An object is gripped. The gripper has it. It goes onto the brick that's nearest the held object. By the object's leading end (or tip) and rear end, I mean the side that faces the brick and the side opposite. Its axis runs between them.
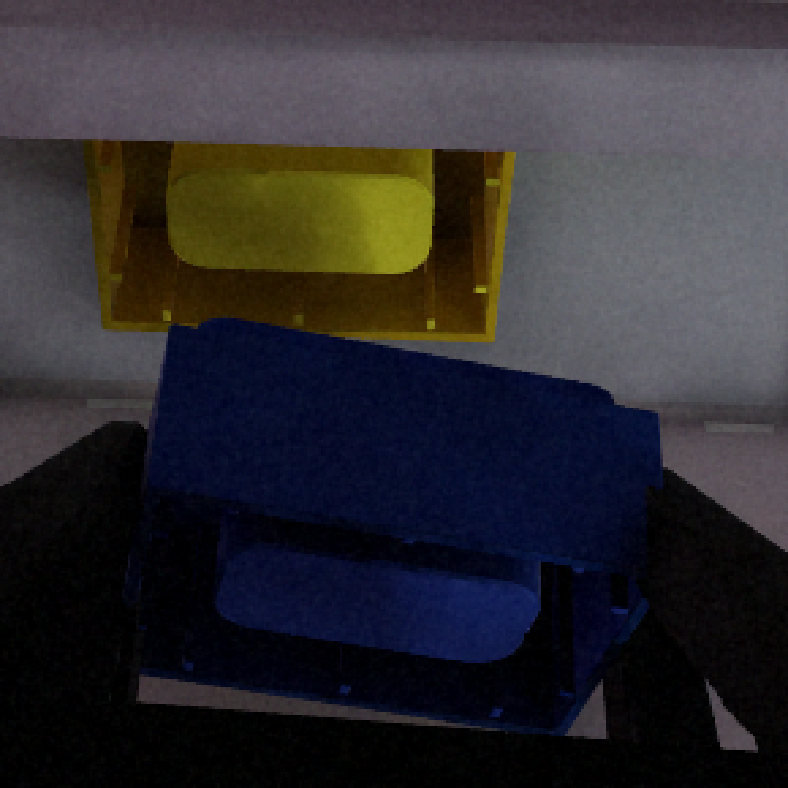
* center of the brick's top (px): [298, 235]
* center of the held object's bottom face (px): [383, 431]
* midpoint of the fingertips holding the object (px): [384, 508]
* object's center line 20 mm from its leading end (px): [376, 592]
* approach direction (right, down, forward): [0.02, -0.74, 0.67]
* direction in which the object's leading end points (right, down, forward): [0.04, -0.80, 0.60]
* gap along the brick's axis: 3.15 cm
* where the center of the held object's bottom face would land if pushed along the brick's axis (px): [386, 235]

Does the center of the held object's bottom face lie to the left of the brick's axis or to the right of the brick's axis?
right

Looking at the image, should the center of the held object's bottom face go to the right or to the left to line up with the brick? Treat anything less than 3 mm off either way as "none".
left

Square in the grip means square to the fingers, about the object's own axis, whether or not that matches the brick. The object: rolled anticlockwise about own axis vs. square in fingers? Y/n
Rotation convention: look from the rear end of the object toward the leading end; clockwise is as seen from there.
no

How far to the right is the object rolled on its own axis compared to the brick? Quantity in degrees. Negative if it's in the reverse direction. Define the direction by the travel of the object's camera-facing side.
11

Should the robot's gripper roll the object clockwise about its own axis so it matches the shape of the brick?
no

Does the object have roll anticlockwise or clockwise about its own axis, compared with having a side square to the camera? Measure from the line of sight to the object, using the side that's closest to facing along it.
clockwise

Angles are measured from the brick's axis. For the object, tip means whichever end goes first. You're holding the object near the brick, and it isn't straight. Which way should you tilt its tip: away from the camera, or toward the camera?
away

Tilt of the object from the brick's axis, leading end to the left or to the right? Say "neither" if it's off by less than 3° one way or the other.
neither

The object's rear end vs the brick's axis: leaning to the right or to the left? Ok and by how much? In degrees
left, 1°
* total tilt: 6°
